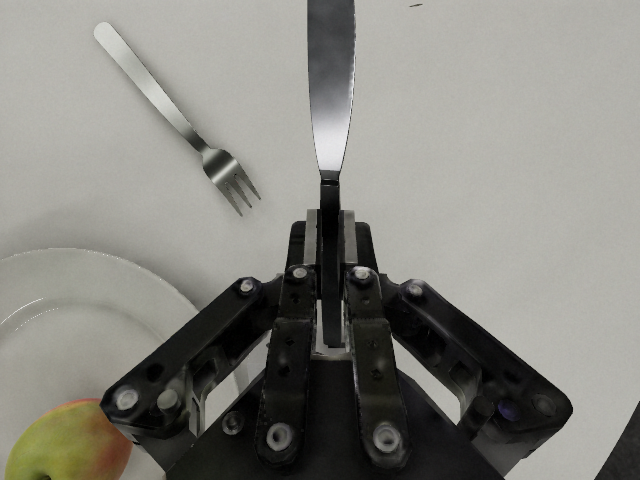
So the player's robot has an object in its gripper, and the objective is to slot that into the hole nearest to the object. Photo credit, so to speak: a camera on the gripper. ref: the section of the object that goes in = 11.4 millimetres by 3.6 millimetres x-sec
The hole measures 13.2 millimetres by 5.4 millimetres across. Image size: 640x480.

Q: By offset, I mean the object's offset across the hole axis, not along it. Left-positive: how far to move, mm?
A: -3.8 mm
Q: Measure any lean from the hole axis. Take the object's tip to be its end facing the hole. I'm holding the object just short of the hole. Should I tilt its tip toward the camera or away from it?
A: Toward the camera.
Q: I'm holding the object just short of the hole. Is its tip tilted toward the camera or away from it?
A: Away from the camera.
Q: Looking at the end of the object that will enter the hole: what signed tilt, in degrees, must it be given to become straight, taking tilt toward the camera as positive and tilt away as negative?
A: 10.3°
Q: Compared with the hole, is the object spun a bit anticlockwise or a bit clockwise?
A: clockwise
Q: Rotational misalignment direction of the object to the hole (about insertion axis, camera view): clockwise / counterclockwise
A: clockwise
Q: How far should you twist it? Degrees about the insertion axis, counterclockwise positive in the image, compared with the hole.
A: +11.6
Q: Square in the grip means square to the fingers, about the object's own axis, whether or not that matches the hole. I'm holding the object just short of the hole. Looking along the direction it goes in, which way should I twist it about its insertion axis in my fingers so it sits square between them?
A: Counterclockwise
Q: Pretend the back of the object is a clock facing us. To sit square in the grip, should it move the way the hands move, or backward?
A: It should move backward, 12.0°.
